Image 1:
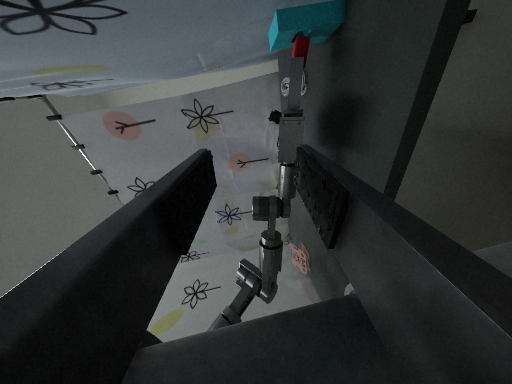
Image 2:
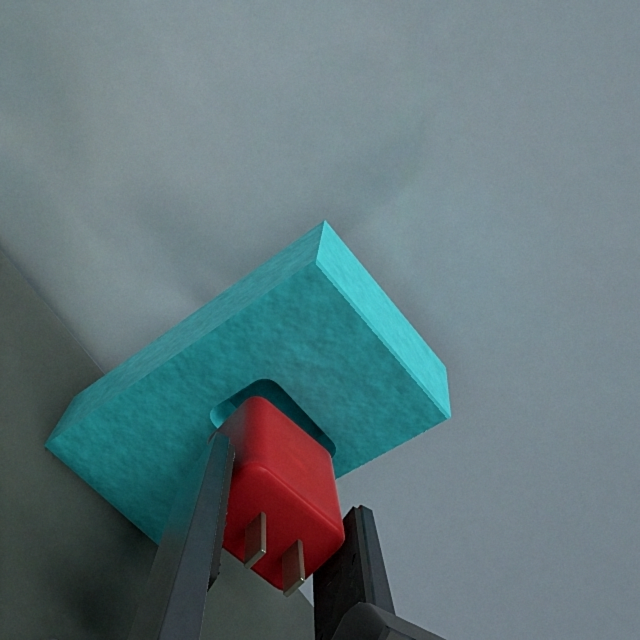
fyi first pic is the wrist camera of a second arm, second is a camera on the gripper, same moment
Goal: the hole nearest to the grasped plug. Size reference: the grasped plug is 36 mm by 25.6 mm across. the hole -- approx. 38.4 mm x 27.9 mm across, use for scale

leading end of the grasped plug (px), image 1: [301, 40]
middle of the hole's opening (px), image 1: [300, 36]
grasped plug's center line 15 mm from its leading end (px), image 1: [300, 50]
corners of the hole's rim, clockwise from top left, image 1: [297, 31], [312, 29], [303, 40], [290, 43]
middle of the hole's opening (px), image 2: [273, 433]
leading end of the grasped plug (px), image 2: [269, 450]
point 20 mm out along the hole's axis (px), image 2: [264, 474]
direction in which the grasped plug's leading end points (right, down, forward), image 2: [-0.07, -0.30, 0.95]
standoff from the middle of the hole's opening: 6 mm
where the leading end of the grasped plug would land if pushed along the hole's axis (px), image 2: [272, 437]
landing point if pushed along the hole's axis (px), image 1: [301, 36]
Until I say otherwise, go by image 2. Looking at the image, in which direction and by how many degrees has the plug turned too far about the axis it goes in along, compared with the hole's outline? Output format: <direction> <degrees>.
counterclockwise 7.9
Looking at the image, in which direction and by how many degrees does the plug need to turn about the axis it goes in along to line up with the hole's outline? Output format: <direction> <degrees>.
clockwise 7.9
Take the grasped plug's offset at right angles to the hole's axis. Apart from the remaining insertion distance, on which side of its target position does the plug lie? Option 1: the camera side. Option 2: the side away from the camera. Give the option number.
2
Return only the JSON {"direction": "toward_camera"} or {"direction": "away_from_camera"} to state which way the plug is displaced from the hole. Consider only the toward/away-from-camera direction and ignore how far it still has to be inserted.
{"direction": "away_from_camera"}
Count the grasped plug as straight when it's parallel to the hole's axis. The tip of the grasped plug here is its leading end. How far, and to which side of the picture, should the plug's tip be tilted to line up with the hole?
6.0° to the right
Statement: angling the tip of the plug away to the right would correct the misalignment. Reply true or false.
true
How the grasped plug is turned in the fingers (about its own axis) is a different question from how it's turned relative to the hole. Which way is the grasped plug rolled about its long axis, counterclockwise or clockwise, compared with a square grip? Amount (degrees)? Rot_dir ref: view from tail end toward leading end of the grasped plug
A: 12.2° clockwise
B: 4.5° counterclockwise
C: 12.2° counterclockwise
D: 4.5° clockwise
A
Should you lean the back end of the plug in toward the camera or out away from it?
away
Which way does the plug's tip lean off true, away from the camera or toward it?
Away
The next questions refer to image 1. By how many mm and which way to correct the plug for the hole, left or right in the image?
2 mm left
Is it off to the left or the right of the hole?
right
